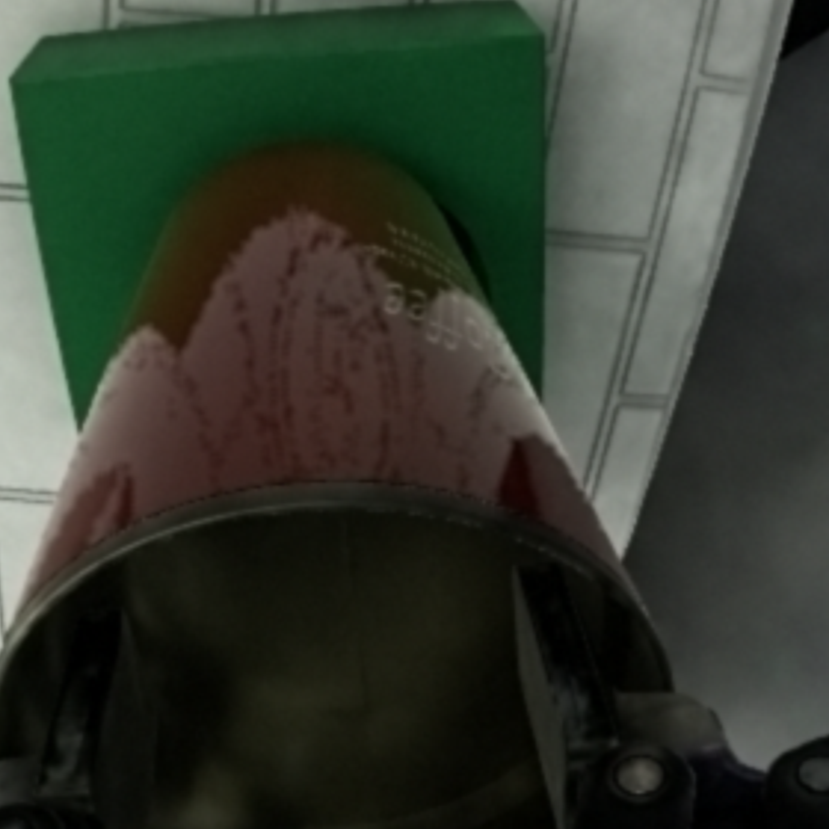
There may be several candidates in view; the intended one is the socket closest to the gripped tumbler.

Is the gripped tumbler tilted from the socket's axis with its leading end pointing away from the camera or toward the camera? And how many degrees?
1° away

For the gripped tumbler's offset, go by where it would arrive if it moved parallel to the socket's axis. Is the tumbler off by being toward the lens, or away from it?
Toward the lens, 12 mm.

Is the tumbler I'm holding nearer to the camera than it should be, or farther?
It's nearer than it should be.

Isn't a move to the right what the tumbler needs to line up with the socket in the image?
Yes

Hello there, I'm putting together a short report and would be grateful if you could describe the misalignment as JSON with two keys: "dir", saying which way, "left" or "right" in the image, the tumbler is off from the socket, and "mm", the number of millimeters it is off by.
{"dir": "left", "mm": 6}

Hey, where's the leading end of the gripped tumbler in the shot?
(305, 280)

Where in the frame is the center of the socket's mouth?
(336, 316)

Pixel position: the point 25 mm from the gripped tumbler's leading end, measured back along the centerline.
(308, 332)

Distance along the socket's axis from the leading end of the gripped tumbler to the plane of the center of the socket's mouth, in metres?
0.003 m
